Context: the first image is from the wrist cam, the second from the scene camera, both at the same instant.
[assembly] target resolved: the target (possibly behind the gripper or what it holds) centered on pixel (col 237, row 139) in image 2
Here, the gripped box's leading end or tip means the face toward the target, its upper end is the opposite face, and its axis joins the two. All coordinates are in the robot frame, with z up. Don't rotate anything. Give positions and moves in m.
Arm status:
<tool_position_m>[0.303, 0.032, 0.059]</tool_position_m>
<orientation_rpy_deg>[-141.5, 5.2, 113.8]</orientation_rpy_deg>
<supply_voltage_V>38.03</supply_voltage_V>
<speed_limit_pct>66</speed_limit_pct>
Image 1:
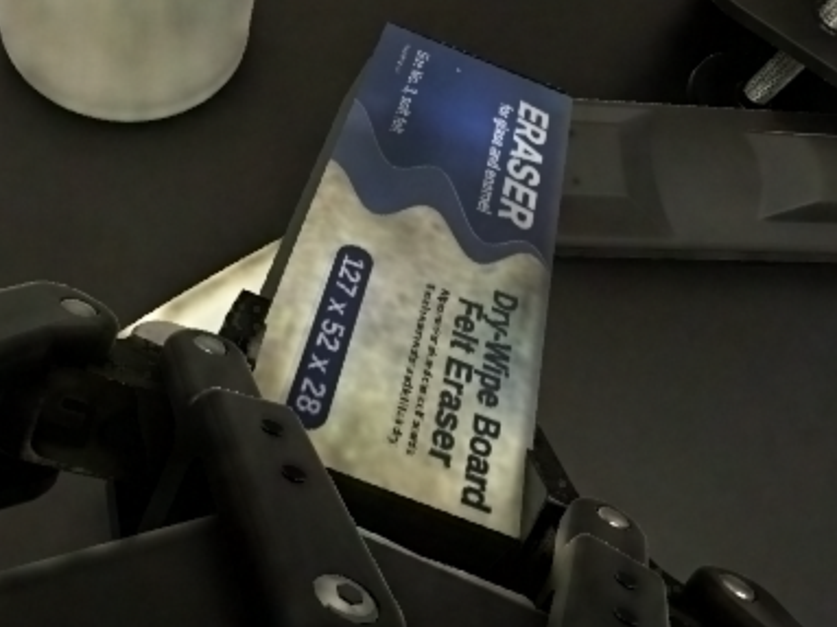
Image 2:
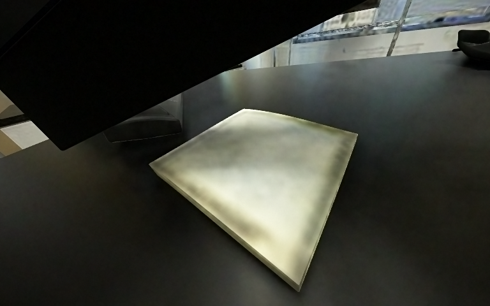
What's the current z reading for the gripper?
0.059 m

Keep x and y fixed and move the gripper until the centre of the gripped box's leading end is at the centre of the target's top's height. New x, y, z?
[0.303, 0.032, 0.026]
